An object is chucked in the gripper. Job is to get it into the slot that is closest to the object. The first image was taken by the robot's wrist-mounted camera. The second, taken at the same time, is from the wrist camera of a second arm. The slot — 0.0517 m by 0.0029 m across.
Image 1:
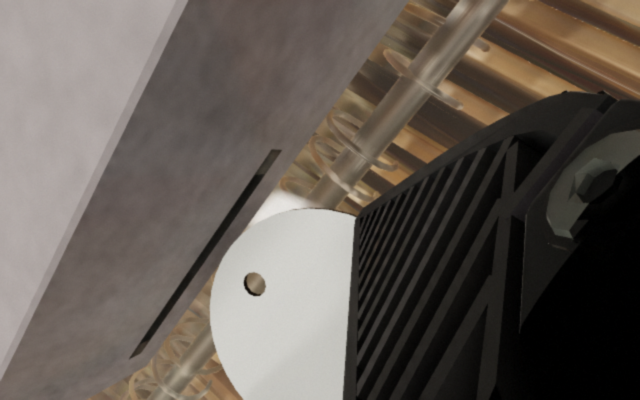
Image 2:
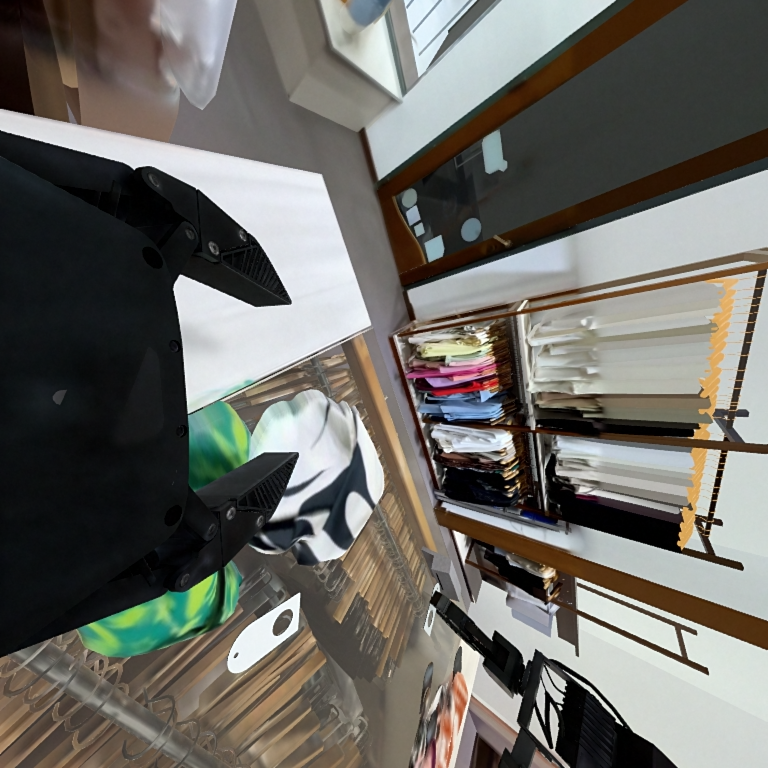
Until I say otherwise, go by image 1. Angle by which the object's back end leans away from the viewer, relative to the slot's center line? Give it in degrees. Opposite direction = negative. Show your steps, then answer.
If it were straight, the object would be seen about 71° from end-on
It's seen about 72° from end-on
Its back end leans 72 - 71 = 1° away from the viewer, so its leading end points toward the viewer
Answer: 1

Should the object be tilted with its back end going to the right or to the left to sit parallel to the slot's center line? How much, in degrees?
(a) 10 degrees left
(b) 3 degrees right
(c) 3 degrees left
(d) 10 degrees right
a

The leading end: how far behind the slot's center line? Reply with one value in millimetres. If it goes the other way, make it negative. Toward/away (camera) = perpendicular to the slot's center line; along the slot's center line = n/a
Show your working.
Image 1: leading end at [223, 258], slot at [195, 267]
Image 2: leading end at [438, 583], slot at [439, 581]
Let g be the gap along the axis, d the offset away from image 1's camera, and s the offset to the right in image 1
s ≈ 5.5 mm
In image 1 it looks 2.1 mm out along the axis: 0.94 g + 0.35 d - 0.01 s = 2.1
In image 2 it looks -1.7 mm across the axis (right is positive): -0.92 d - 0.38 s = -1.7
Solving: g = 2.5 mm, d = -0.4 mm
Answer: -0.4

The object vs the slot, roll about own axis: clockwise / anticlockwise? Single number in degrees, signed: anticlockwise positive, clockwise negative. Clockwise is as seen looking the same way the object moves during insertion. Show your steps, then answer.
Across its leading end, its midline runs from [207, 288] to [241, 226]
Matched to the slot, that would run from [208, 287] to [240, 226]
So it's rolled about 2° clockwise
Answer: -2
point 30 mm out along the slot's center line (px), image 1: [291, 383]
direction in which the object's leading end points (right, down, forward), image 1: [-0.80, -0.56, 0.20]
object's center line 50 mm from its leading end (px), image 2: [432, 610]
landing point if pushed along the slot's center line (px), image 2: [438, 582]
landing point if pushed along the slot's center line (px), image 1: [216, 249]

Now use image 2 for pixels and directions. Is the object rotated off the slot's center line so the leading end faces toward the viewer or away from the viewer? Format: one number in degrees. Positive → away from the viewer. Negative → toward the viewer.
-9
